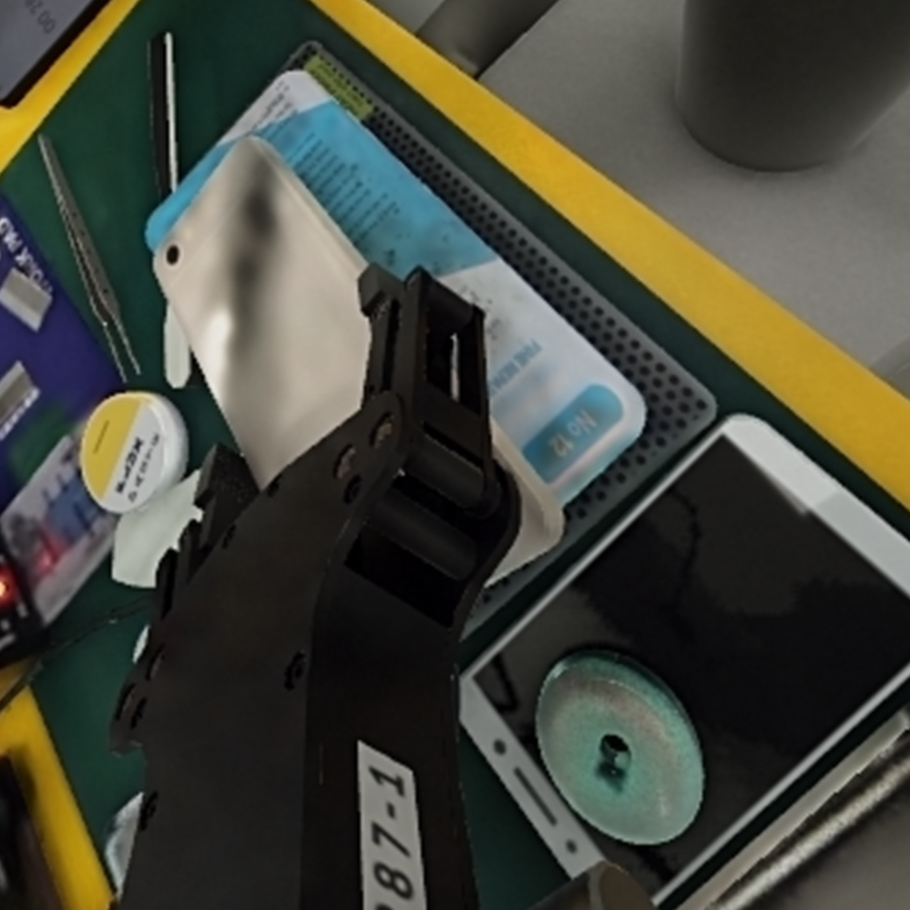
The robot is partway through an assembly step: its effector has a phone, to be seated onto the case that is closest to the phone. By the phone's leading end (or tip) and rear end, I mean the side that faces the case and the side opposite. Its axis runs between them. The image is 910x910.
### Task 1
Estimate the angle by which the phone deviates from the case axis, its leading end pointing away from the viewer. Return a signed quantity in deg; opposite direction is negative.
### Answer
-14
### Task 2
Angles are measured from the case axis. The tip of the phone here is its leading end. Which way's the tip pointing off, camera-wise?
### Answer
Toward the camera.
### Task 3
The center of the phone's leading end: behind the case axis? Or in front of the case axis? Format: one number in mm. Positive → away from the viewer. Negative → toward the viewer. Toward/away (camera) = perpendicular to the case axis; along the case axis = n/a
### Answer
-10.7
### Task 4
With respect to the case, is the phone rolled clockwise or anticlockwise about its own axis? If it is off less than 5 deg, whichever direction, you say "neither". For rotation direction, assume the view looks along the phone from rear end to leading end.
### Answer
neither
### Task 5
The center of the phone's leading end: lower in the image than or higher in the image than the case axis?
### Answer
lower
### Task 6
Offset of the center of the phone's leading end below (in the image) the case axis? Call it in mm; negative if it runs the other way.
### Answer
18.0
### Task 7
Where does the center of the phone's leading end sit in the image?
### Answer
(313,356)
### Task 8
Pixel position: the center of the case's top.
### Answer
(343,303)
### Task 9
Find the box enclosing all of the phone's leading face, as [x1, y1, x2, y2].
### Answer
[170, 142, 553, 647]
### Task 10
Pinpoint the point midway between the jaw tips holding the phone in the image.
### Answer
(309,385)
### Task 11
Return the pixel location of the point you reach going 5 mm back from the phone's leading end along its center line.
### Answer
(302,355)
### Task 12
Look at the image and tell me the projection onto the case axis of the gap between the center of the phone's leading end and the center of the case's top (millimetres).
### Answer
42.2
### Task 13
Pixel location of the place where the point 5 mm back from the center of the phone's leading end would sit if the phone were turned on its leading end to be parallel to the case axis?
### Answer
(305,355)
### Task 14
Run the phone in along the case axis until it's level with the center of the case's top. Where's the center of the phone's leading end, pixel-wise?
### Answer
(364,359)
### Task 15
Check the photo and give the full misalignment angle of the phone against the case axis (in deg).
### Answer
14
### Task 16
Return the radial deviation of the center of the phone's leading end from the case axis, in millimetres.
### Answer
21.0
